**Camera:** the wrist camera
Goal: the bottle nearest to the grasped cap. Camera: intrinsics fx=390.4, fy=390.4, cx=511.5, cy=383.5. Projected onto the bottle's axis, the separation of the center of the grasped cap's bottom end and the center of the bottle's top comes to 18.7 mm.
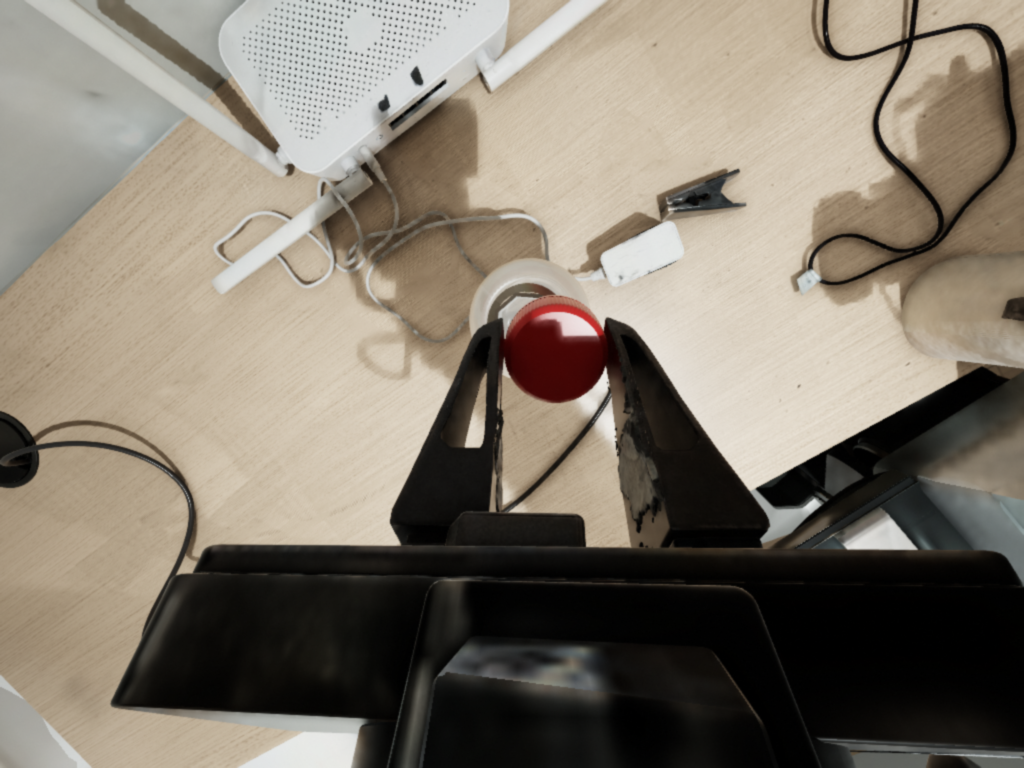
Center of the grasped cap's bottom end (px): (553, 343)
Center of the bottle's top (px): (525, 326)
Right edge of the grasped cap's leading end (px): (601, 343)
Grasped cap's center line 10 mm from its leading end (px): (555, 351)
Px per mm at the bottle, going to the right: 2.7
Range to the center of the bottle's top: 14.6 cm
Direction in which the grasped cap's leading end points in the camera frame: [0.05, -0.35, 0.94]
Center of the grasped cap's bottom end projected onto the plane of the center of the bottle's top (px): (551, 338)
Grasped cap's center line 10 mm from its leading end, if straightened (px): (554, 346)
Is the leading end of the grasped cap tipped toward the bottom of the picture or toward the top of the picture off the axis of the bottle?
Up
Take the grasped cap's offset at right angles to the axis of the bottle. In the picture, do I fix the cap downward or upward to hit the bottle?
Fix it upward in the picture.
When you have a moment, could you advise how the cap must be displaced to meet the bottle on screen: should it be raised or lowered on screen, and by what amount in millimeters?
Raised, 4 mm
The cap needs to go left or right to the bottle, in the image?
Left
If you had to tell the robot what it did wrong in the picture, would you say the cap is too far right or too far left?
I'd say it's too far right.
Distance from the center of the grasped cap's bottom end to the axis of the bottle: 11 mm
